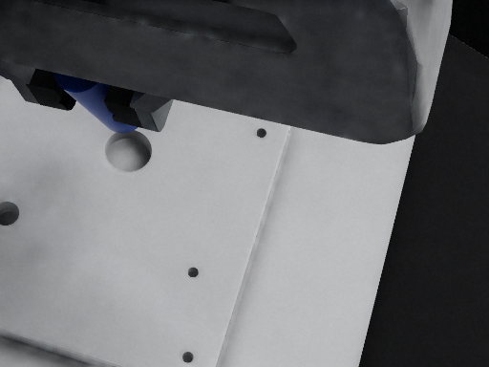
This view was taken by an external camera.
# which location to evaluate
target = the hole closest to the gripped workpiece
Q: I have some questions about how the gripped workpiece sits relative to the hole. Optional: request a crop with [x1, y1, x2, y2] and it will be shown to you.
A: [30, 10, 240, 220]
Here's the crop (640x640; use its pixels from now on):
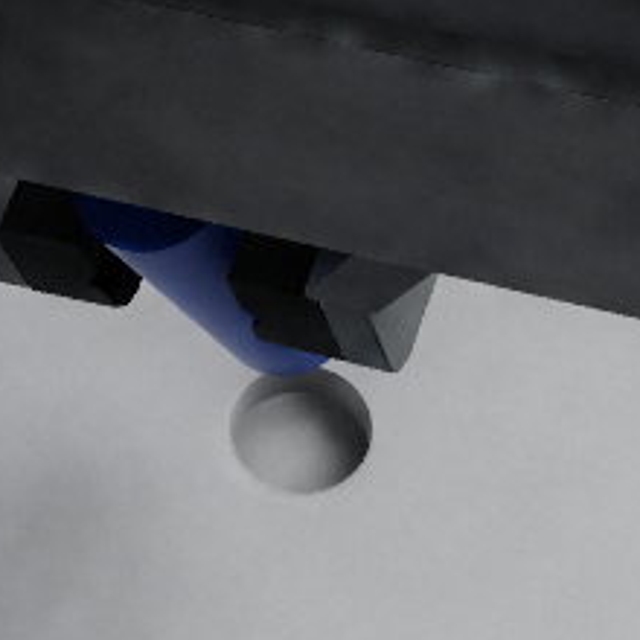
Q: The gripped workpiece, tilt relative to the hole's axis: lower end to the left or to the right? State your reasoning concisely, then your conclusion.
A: Lower end at (288, 307)
30 mm back along its center line: (207, 228)
If it were straight, that would be at (285, 168)
The difference has a component of 79.0 px to the left
At about 10.01 px/mm, that's 79.0 / 10.01 = 7.9 mm
Its back end leans asin(7.9 / 30) = 15° that way, so its lower end points to the right
=> right
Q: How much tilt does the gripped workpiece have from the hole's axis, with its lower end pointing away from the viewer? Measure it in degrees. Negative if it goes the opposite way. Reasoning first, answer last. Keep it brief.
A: Lower end at (288, 307)
30 mm back along its center line: (207, 228)
If it were straight, that would be at (285, 168)
The difference has a component of 51.4 px toward the viewer
At about 8.64 px/mm, that's 51.4 / 8.64 = 5.9 mm
Its back end leans asin(5.9 / 30) = 11° that way, so its lower end points away from the viewer
=> +11
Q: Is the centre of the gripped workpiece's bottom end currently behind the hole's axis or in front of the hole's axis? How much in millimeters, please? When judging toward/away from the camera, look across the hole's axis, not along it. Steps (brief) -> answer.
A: Lower end at (288, 307), hole at (300, 428)
Gap along the axis ≈ 33.8 mm
Pushed straight in, it lands at (290, 438)
Its miss has a component of 10.0 px toward the viewer
Scale that way ≈ 7.45 px/mm
Offset = 10.0 / 7.45 = 1.3 mm
=> 1.3 mm in front
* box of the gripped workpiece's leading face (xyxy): [218, 238, 358, 377]
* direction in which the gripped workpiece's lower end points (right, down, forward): [0.15, 0.19, 0.97]
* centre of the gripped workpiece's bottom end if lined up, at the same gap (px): (298, 296)
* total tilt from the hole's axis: 19°
